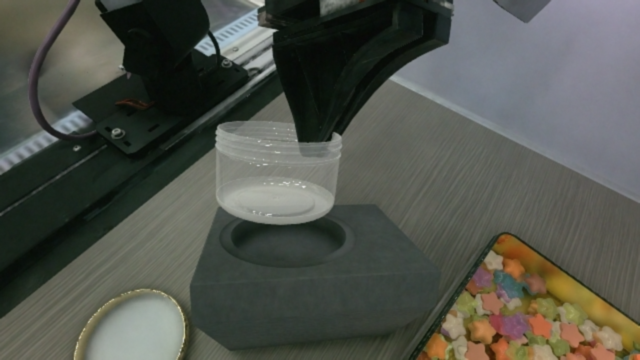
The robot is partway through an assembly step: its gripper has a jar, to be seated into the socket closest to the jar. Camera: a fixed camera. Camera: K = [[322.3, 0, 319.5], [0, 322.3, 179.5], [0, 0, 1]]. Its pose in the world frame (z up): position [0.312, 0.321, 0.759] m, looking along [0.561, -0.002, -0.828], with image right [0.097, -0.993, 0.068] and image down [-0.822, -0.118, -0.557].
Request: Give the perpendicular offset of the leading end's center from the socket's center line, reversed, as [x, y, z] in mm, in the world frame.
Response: [0.2, -10.0, 0.7]
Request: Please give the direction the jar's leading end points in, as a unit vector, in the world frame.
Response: [-0.63, -0.01, -0.77]
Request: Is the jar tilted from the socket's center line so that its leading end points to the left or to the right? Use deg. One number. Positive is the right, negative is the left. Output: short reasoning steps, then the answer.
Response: Leading end at (276, 203)
50 mm back along its center line: (280, 133)
If it were straight, that would be at (277, 132)
The difference has a component of 3.9 px to the right
At about 1.51 px/mm, that's 3.9 / 1.51 = 2.6 mm
Its back end leans asin(2.6 / 50) = 3° that way, so its leading end points to the left
Answer: -3
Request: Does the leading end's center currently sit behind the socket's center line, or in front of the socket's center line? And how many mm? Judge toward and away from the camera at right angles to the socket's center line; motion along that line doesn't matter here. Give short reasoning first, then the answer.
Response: Leading end at (276, 203), socket at (289, 232)
Gap along the axis ≈ 21.8 mm
Pushed straight in, it lands at (275, 231)
Its miss has a component of 1.0 px away from the viewer
Scale that way ≈ 0.58 px/mm
Offset = 1.0 / 0.58 = 1.7 mm
Answer: 1.7 mm behind
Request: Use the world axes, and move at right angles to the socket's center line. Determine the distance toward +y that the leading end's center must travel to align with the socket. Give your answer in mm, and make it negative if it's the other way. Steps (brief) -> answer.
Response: Move to the right ≈ 9.9 mm, along [0.14, -0.99, -0.04]
Move away from the viewer ≈ -1.7 mm, along [0.75, 0.13, -0.65]
y: 9.9 × -0.99 + -1.7 × 0.13 = -10.0 mm
Answer: -10.0
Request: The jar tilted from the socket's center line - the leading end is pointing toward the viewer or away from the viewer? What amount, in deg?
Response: 2° away
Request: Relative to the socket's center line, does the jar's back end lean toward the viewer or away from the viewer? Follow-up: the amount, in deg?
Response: 2° toward
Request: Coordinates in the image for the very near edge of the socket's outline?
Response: (290, 261)
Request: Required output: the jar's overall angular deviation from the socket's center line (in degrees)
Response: 3
